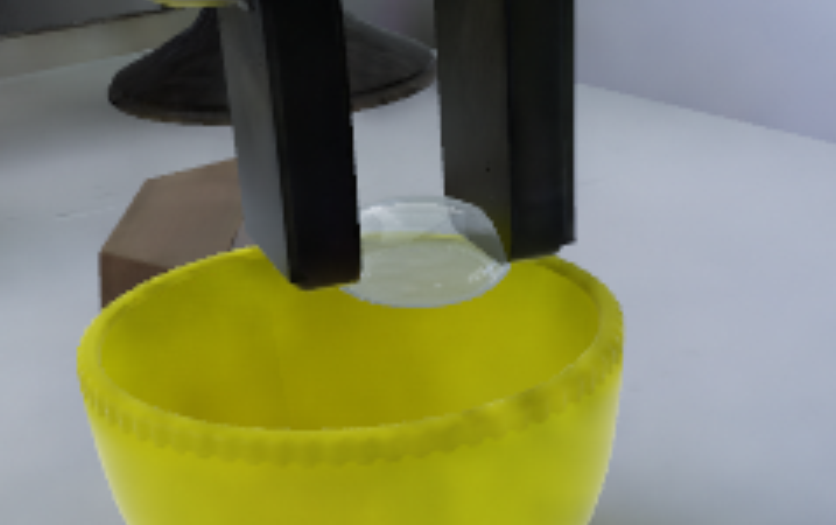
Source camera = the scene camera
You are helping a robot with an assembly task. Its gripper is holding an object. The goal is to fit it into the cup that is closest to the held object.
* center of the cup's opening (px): (349, 317)
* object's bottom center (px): (418, 275)
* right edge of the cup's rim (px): (598, 300)
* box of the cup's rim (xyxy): [98, 236, 599, 427]
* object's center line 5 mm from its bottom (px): (417, 230)
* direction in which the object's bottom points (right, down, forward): [0.03, 0.79, 0.61]
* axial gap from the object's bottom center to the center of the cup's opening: 3.6 mm
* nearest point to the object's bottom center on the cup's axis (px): (346, 285)
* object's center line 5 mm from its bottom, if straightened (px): (416, 229)
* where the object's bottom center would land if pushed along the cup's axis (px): (420, 307)
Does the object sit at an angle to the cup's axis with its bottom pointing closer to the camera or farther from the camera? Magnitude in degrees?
4° farther
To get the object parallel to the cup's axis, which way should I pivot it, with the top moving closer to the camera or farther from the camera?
farther
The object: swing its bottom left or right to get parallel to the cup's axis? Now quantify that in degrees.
2° right
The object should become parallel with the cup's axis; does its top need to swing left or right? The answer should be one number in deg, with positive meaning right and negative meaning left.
-2
